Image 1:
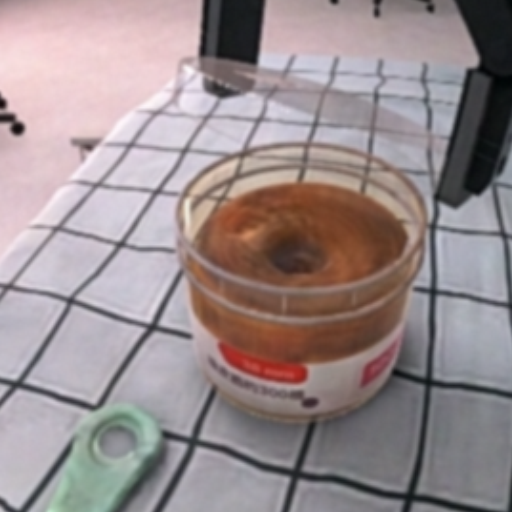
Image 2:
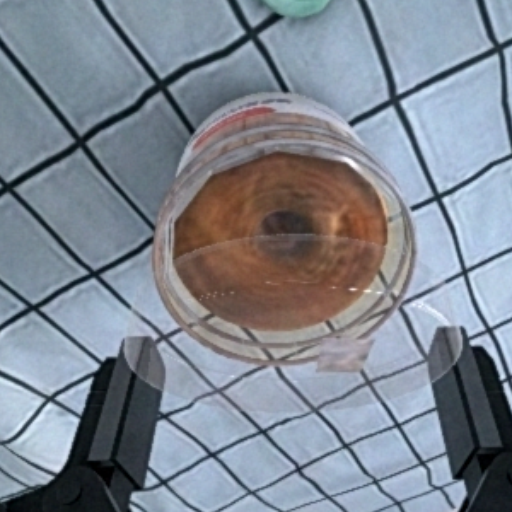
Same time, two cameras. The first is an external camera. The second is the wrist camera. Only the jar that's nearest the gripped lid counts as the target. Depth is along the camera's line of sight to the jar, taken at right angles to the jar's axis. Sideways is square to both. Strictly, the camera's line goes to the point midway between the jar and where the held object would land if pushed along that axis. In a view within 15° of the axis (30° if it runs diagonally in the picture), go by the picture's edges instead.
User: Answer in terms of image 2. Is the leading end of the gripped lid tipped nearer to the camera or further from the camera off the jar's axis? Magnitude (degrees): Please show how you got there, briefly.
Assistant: If it were straight, the gripped lid would be seen about 41° from end-on
It's seen about 64° from end-on
Its tail end leans 64 - 41 = 23° further from the camera, so its leading end points nearer to the camera
Answer: nearer, 23°

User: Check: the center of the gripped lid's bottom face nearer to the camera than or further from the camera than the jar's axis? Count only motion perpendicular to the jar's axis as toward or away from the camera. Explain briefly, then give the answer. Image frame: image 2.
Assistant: Image 2: leading end at (294, 328), jar at (289, 272)
Image 1: leading end at (308, 133), jar at (300, 201)
Let g be the gap along the axis, d the offset away from image 2's camera, and s the offset to the right in image 2
s ≈ -1.2 mm
In image 2 it looks 15.6 mm out along the axis: 0.55 g + 0.83 d + 0.01 s = 15.6
In image 1 it looks 20.4 mm out along the axis: 0.83 g + 0.47 d + 0.31 s = 20.4
Solving: g = 23.0 mm, d = 3.6 mm
Answer: further

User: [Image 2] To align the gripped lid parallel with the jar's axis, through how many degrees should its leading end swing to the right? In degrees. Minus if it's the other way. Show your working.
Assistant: Leading end at (294, 328)
10 mm back along its center line: (295, 362)
If it were straight, that would be at (298, 353)
The difference has a component of 4.8 px to the left
At about 3.8 px/mm, that's 4.8 / 3.8 = 1.3 mm
Its tail end leans asin(1.3 / 10) = 7° that way, so its leading end points to the right
Answer: -7
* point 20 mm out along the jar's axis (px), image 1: (299, 146)
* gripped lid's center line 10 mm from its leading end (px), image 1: (317, 102)
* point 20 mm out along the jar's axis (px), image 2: (296, 311)
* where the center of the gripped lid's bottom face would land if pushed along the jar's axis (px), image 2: (287, 282)
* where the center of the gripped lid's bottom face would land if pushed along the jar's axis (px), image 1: (309, 197)
